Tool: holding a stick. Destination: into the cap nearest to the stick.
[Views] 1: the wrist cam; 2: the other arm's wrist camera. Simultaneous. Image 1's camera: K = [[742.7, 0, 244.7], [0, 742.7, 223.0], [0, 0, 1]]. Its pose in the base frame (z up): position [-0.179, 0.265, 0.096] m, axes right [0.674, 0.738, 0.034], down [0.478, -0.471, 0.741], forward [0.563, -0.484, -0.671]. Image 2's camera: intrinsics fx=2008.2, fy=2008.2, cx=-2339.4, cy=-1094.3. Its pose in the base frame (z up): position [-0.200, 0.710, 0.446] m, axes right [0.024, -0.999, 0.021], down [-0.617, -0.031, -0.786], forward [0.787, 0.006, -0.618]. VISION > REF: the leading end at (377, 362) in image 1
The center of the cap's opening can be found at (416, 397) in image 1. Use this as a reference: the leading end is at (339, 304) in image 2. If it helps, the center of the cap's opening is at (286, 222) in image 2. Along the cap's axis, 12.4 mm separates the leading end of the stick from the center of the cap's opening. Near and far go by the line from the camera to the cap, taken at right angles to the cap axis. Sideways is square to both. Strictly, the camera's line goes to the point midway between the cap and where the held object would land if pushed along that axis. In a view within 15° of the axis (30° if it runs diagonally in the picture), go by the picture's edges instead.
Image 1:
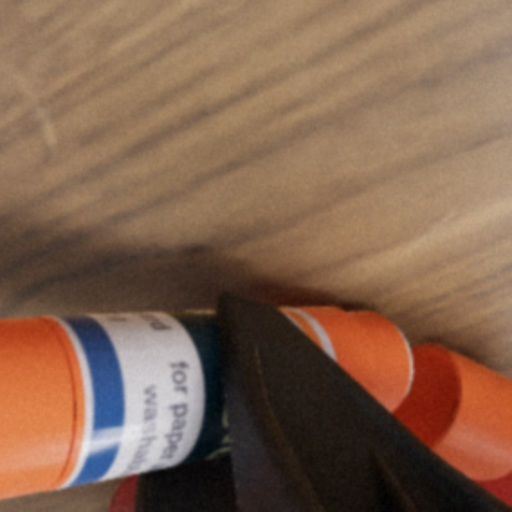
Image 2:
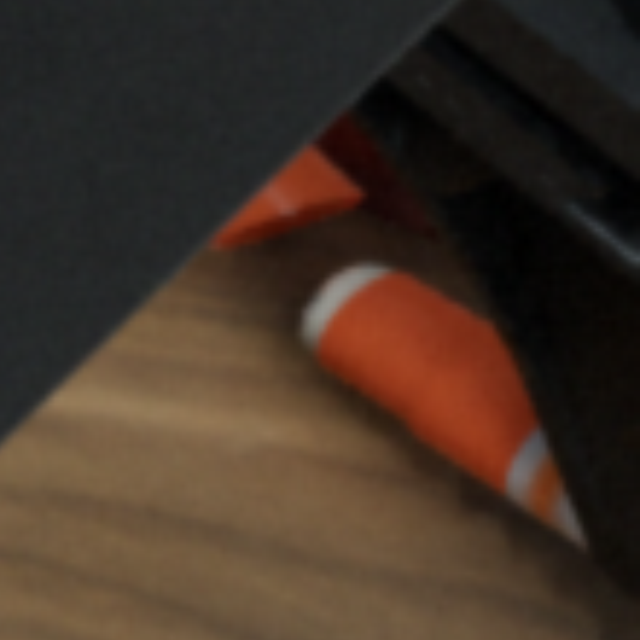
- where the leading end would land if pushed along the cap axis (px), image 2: (264, 231)
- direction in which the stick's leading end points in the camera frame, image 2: [-0.20, -0.26, 0.94]
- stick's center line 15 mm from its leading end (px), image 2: (457, 379)

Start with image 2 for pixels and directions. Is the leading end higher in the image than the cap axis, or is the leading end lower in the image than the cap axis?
lower

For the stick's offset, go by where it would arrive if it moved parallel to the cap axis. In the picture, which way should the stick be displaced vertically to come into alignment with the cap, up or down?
Up
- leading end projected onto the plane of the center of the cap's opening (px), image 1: (415, 378)
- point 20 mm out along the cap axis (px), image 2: (410, 342)
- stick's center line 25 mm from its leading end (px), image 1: (298, 372)
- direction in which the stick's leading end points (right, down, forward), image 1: [0.75, 0.05, 0.66]

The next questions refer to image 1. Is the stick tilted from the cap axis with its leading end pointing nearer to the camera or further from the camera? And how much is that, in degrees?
further, 13°

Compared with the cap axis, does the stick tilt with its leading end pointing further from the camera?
yes
